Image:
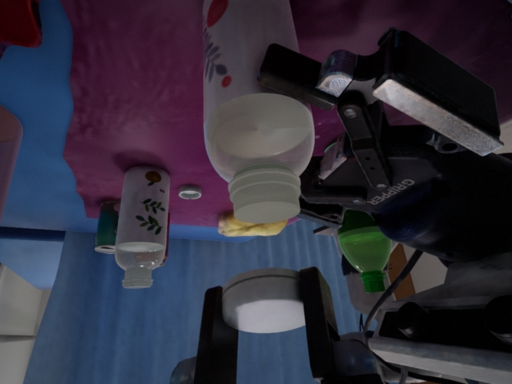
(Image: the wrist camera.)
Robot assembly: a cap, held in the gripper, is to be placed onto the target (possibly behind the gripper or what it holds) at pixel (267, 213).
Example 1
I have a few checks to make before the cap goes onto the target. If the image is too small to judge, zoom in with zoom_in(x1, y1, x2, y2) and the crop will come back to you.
zoom_in(170, 130, 390, 350)
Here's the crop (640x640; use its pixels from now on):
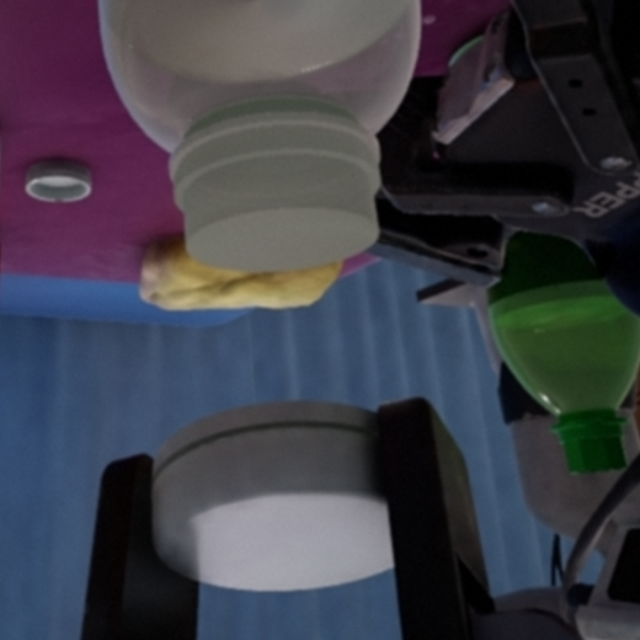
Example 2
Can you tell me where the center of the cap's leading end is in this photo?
[285, 465]
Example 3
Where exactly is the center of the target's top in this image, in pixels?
[282, 243]
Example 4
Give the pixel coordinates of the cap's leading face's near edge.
[278, 400]
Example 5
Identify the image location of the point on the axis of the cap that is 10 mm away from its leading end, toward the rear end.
[289, 533]
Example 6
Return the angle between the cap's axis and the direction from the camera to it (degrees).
65.7
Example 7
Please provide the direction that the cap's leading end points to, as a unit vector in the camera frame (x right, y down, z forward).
[-0.04, -0.73, 0.69]
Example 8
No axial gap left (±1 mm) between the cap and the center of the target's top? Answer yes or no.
no
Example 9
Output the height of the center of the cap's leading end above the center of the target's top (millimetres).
38.9
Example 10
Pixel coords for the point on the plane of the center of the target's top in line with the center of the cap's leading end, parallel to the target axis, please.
[265, 221]
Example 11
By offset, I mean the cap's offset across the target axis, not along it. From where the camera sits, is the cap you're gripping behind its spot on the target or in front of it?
In front
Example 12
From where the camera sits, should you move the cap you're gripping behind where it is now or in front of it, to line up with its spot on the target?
Behind
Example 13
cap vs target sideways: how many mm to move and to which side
2.6 mm, right
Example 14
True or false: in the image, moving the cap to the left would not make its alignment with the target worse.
False
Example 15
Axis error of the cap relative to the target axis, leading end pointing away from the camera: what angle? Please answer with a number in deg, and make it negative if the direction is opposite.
20.2
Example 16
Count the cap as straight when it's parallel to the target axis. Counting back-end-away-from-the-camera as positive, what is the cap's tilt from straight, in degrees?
-20.2 degrees
